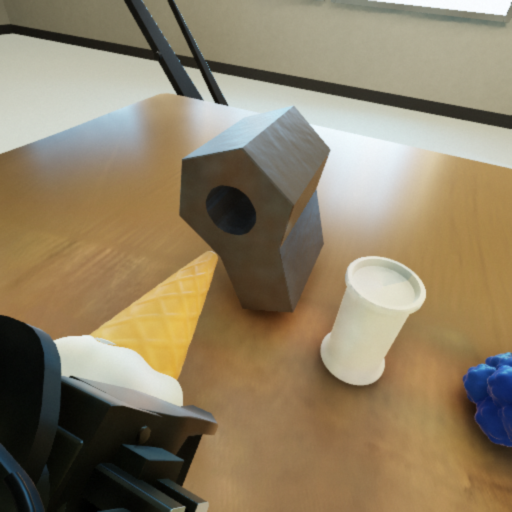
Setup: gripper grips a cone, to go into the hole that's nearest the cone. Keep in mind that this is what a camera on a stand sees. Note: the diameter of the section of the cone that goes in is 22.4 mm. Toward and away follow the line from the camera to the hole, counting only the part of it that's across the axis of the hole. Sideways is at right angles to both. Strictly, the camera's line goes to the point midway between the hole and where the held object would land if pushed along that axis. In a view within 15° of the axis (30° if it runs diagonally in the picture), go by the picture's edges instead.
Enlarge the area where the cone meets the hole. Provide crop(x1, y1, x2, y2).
crop(20, 150, 300, 430)
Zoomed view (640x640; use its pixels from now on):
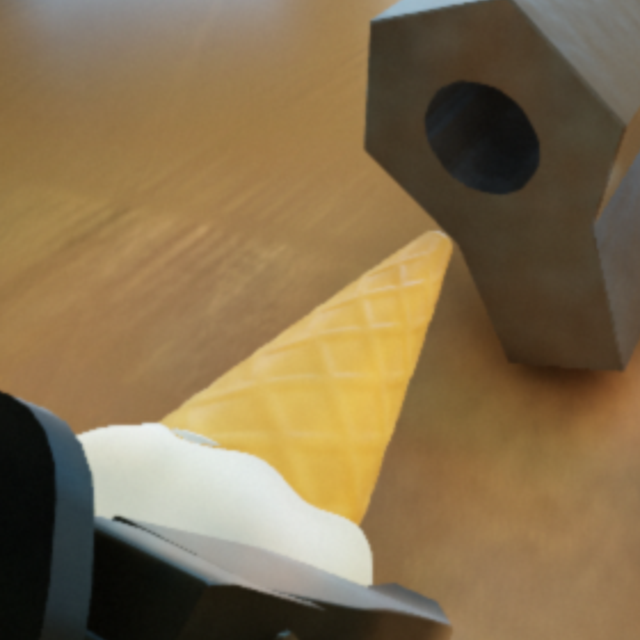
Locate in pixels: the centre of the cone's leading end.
(441, 238)
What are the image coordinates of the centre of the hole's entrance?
(481, 140)
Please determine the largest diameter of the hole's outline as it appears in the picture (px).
129
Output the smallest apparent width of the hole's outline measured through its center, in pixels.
97
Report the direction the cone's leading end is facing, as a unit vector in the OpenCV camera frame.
[0.37, -0.62, 0.69]
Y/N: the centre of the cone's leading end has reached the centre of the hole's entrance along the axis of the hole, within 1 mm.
no
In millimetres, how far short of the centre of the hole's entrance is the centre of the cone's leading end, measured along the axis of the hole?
19 mm
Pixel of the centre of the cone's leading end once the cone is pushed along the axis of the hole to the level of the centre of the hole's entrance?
(489, 182)
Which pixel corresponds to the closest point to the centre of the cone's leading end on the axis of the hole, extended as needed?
(430, 194)
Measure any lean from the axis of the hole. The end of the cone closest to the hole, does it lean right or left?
It leans left.
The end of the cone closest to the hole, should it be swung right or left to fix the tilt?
It should be swung right.
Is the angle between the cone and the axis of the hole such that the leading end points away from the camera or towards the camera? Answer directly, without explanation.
towards
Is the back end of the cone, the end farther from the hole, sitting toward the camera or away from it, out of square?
Away from it
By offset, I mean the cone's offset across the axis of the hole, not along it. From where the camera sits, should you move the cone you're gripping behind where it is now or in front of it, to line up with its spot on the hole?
In front
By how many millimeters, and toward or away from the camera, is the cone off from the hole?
6 mm away from the camera.
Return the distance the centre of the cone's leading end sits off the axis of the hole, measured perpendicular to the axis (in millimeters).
9
